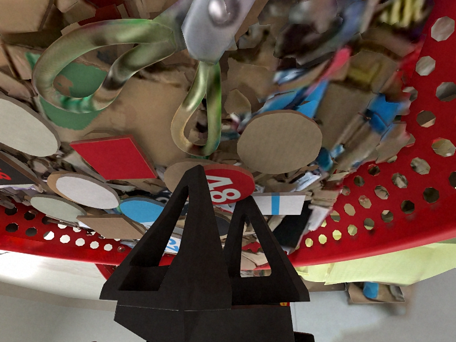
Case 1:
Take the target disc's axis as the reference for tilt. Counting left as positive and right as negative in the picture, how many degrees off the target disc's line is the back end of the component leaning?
-7°

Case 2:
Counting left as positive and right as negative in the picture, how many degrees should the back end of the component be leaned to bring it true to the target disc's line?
7°

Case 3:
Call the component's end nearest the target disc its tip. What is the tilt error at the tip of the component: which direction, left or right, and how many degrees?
Left, 7°

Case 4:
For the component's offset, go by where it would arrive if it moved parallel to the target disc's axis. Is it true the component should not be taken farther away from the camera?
No

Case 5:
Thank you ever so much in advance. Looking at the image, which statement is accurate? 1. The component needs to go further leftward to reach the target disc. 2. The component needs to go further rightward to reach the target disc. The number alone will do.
1

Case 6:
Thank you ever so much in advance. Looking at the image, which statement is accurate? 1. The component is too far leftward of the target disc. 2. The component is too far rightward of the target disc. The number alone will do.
2

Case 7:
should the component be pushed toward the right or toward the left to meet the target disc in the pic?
toward the left

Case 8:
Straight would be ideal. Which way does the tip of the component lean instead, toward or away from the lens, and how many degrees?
Toward the lens, 5°

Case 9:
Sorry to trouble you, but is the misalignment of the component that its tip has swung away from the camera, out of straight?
No

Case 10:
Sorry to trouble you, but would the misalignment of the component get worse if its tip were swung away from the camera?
No
